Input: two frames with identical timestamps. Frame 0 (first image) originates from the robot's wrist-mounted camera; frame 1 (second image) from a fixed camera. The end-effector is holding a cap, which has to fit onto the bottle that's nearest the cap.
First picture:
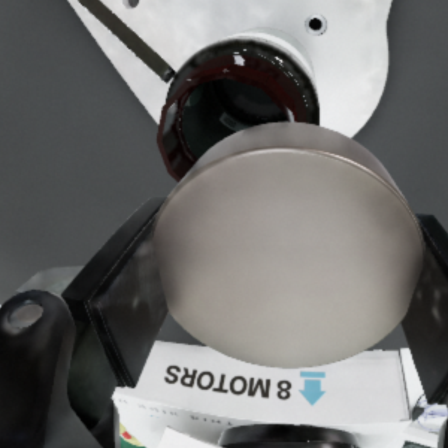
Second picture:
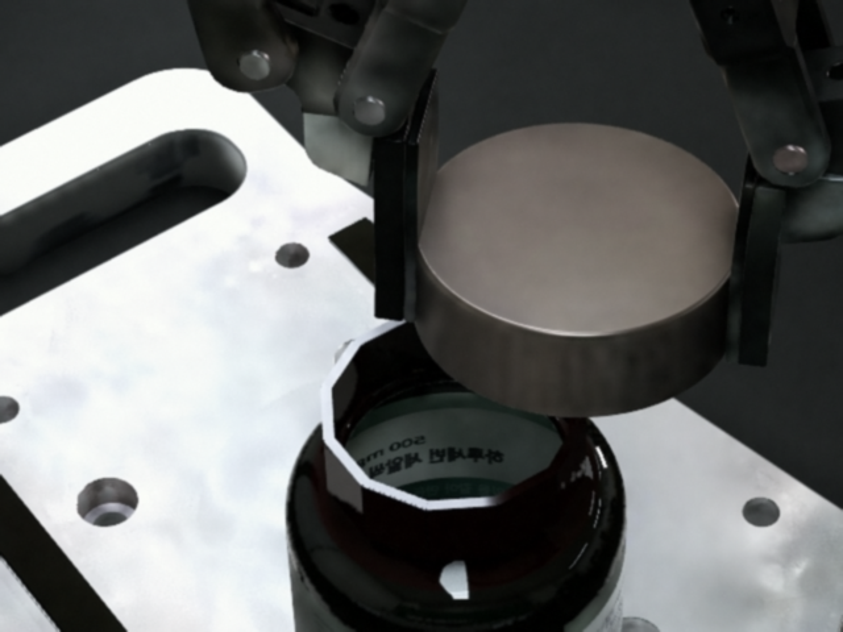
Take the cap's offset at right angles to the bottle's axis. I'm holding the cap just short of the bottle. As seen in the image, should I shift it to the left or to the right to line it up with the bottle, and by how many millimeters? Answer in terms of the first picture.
To the left, 23.2 mm
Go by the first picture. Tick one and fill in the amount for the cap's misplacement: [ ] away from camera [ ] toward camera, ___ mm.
Away from camera, 0.6 mm
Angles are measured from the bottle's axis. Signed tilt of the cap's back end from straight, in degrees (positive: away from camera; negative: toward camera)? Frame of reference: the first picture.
-6°
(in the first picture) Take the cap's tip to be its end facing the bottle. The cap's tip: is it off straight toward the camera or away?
Away, by 6°.
